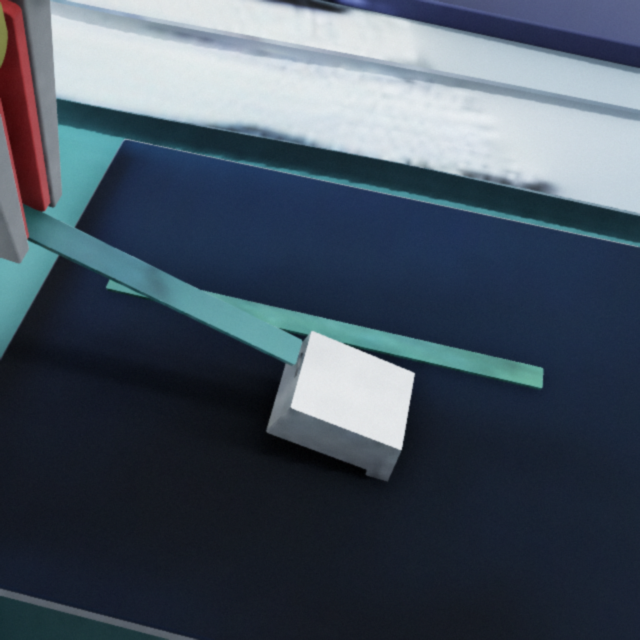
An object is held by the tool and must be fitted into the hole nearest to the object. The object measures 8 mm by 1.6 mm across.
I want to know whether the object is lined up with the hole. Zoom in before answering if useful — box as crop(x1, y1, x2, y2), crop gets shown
crop(200, 290, 330, 420)
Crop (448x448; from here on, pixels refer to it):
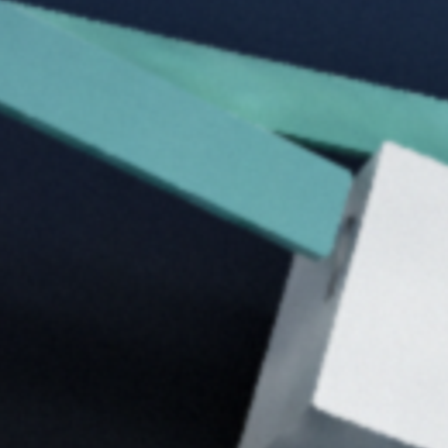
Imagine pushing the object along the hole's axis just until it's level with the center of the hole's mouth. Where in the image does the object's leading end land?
(362, 228)
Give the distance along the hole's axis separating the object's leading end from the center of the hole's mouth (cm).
0.21 cm
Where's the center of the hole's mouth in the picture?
(341, 253)
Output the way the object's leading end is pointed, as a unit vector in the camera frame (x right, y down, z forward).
[0.85, 0.43, 0.30]
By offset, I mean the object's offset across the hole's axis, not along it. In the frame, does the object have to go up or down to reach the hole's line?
It has to go down in the frame.
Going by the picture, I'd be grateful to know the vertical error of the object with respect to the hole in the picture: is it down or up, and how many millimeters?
Up, 2.5 mm
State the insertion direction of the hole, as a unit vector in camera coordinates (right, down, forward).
[0.90, 0.38, 0.21]
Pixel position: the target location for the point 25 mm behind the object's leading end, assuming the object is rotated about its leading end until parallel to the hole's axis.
(45, 101)
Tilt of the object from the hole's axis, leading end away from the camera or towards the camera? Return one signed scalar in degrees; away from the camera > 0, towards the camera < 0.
6
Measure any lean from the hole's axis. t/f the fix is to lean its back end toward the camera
false
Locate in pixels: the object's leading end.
(338, 218)
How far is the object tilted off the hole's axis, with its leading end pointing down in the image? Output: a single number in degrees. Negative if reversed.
4
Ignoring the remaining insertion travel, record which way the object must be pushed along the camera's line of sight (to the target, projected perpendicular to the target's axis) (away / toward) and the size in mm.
Away, 4.1 mm
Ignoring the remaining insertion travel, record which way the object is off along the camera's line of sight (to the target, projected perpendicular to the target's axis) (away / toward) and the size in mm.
Toward, 4.1 mm
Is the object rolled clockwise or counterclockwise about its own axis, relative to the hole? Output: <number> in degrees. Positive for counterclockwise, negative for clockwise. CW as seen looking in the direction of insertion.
-2
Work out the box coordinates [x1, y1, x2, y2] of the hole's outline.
[322, 201, 359, 306]
